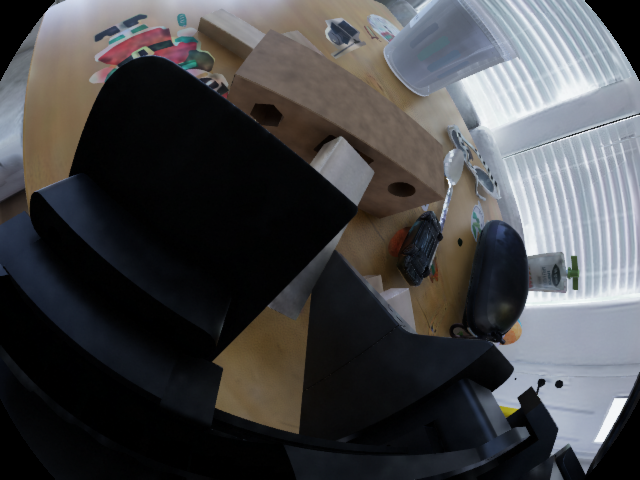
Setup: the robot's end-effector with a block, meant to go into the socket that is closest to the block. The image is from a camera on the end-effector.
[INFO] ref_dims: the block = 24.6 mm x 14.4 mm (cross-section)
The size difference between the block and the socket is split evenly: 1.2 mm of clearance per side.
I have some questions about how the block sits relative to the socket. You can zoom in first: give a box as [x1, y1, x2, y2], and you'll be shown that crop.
[290, 90, 410, 210]
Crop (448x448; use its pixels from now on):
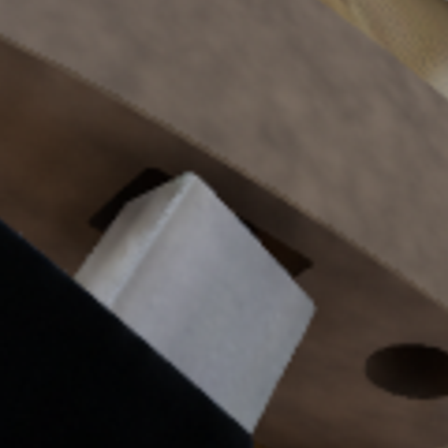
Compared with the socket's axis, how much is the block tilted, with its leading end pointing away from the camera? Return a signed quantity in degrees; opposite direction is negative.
+2
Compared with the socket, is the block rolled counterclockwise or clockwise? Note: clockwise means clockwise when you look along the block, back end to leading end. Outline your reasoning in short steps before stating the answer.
Across its leading end, its midline runs from (156, 187) to (280, 318)
Matched to the socket, that would run from (149, 191) to (288, 315)
So it's rolled about 8° clockwise
Final answer: clockwise
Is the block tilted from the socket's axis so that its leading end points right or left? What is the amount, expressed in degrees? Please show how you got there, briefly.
Leading end at (221, 254)
10 mm back along its center line: (187, 310)
If it were straight, that would be at (209, 318)
The difference has a component of 22.7 px left
At about 8.21 px/mm, that's 22.7 / 8.21 = 2.8 mm
Its back end leans asin(2.8 / 10) = 16° that way, so its leading end points right
Final answer: 16° right
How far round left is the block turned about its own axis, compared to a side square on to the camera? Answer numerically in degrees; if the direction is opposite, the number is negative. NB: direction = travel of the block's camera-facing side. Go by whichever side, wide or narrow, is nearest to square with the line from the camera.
-26
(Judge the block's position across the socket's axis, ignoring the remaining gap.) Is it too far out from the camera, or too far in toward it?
Too far in toward the camera, 4.2 mm.
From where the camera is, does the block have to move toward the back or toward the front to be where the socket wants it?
back
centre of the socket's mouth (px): (200, 241)
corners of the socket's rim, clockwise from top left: (84, 223), (149, 164), (317, 264), (241, 307)
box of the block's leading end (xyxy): [123, 169, 319, 326]
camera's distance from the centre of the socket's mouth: 12.5 cm
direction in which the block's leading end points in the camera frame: [0.47, -0.84, 0.28]
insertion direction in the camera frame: [0.21, -0.94, 0.28]
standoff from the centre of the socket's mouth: 4.4 mm
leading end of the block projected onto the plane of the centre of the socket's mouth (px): (226, 227)
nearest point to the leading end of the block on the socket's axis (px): (195, 267)
